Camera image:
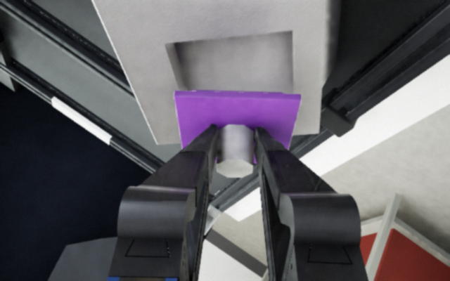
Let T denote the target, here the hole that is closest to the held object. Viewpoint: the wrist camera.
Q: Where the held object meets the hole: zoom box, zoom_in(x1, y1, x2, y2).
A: zoom_in(80, 0, 350, 270)
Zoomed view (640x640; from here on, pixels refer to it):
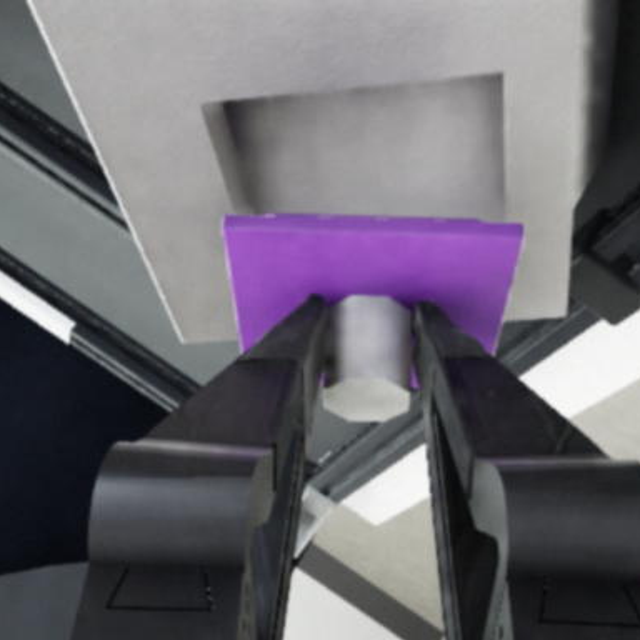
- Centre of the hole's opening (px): (369, 202)
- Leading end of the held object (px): (369, 278)
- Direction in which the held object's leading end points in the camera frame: [0.03, -0.83, 0.55]
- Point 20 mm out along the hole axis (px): (368, 273)
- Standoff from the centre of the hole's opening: 0.016 m
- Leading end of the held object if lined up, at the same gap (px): (368, 259)
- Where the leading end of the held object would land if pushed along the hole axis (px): (370, 221)
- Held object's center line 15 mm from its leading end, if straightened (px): (368, 337)
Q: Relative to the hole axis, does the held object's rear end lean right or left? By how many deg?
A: 0°
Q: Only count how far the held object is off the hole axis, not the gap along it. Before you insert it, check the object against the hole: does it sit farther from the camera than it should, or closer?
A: Farther
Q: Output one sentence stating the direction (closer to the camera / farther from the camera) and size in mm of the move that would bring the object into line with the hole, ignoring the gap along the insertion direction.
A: Move it 6 mm closer to the camera.
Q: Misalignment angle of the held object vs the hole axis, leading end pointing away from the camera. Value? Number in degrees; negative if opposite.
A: -5
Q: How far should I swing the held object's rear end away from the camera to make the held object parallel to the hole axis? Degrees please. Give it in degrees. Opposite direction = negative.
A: -5
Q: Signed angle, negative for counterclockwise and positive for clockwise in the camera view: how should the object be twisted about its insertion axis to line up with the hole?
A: -9°
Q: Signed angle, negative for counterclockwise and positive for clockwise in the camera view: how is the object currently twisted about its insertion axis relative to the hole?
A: 9°
